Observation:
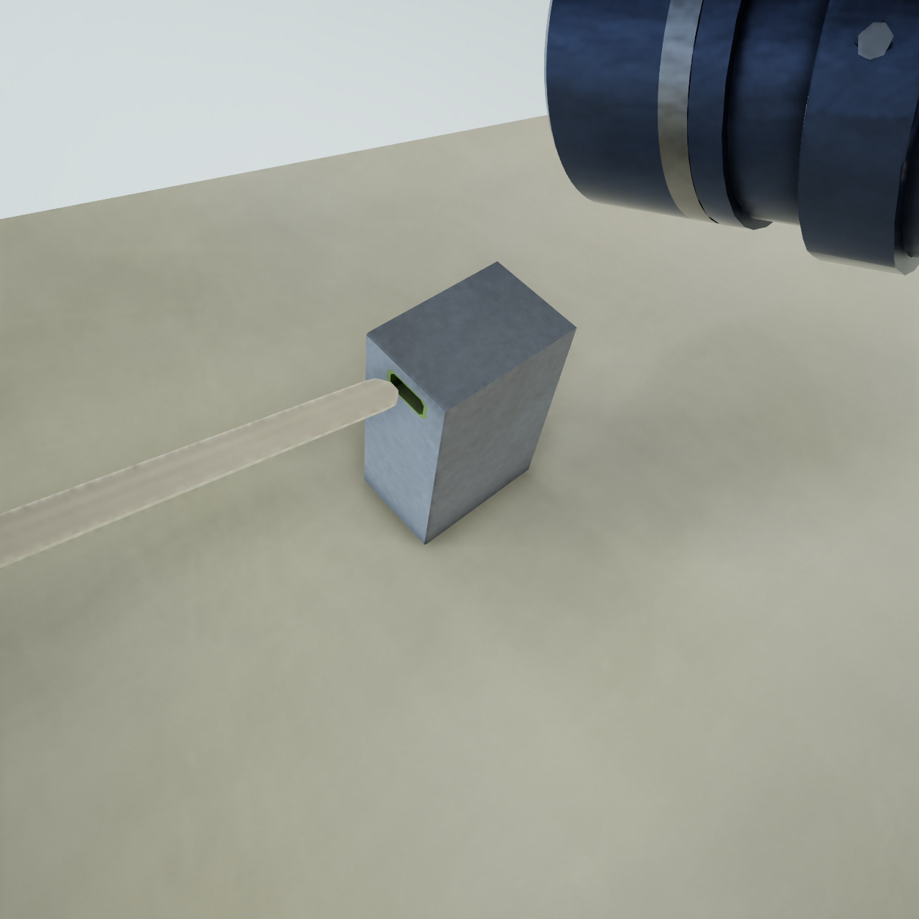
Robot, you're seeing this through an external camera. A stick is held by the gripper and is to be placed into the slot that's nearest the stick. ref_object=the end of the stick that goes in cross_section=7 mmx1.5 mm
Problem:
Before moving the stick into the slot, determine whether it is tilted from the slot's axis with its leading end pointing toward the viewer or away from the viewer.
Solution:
Away

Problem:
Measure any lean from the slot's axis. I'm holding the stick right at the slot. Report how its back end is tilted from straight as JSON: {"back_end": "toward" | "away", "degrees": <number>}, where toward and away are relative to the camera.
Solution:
{"back_end": "toward", "degrees": 15}

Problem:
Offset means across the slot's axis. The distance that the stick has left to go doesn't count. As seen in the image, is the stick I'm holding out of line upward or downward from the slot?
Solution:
upward

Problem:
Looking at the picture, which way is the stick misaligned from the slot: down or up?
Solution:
Up

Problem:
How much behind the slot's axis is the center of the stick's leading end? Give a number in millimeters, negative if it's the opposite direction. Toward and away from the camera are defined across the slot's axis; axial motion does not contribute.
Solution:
-5.3

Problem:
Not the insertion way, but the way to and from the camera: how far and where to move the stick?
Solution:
5.3 mm farther from the camera

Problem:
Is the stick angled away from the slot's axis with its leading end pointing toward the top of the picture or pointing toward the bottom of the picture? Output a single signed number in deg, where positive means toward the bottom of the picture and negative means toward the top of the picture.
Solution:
8

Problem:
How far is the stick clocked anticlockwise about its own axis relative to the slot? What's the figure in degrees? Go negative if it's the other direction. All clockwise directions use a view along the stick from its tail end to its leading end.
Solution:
-5

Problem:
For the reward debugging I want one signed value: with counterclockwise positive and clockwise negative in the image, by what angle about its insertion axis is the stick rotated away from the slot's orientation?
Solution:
-5°
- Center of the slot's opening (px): (406, 394)
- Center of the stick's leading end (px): (393, 388)
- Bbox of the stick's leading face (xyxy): [383, 376, 402, 400]
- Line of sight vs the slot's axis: 65 degrees
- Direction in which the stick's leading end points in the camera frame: [0.67, -0.34, 0.66]

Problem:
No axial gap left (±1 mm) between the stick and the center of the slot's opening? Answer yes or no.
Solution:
No
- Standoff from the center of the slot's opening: 4.3 mm
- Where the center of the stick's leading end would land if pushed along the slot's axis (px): (410, 378)
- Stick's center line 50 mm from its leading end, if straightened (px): (149, 535)
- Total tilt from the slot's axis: 17 degrees
